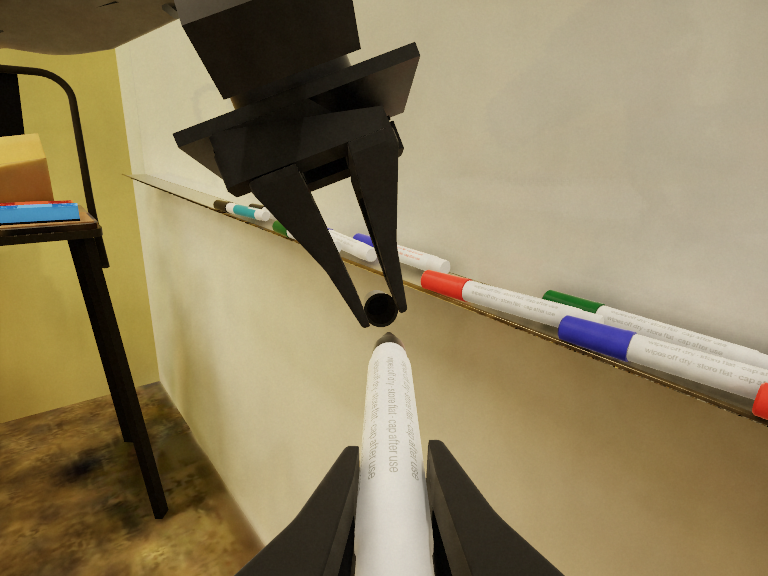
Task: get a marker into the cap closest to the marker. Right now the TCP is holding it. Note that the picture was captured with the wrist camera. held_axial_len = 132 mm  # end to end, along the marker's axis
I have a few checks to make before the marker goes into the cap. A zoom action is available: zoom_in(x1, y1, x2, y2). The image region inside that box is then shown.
zoom_in(340, 270, 440, 370)
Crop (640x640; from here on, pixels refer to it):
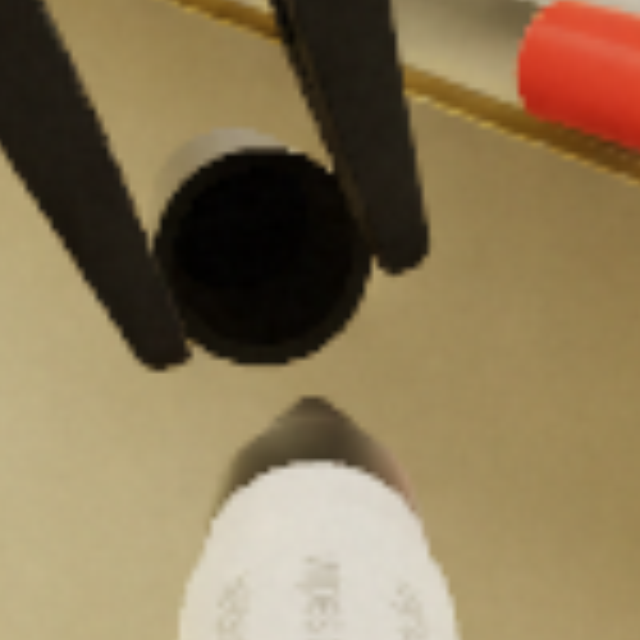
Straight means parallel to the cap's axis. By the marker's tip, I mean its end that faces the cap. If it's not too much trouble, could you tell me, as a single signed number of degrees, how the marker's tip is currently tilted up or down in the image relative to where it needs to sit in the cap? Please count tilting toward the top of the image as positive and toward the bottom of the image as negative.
+11°
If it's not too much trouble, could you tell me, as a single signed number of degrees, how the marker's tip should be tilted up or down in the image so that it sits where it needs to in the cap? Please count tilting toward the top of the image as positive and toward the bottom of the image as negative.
-11°
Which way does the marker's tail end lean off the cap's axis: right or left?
left
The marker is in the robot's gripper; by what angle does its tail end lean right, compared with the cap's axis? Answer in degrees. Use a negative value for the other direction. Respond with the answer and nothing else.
-4
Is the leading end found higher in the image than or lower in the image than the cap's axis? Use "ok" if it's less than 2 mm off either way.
lower
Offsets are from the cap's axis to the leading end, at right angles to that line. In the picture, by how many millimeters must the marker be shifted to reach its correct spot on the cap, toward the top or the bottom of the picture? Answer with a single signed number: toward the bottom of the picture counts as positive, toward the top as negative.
-7 mm
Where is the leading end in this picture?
(311, 412)
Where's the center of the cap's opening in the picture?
(262, 257)
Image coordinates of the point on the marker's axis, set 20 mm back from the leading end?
(314, 525)
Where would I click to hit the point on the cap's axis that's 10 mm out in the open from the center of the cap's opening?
(271, 271)
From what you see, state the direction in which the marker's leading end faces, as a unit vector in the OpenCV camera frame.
[0.00, -0.26, 0.97]
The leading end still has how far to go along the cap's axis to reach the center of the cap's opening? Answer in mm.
Unclear when looking along the axis: probably 23 to 48 mm. A look from the side would settle it.
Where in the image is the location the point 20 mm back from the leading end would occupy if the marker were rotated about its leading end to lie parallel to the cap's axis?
(340, 463)
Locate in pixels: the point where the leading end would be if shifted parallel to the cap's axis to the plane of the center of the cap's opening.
(273, 342)
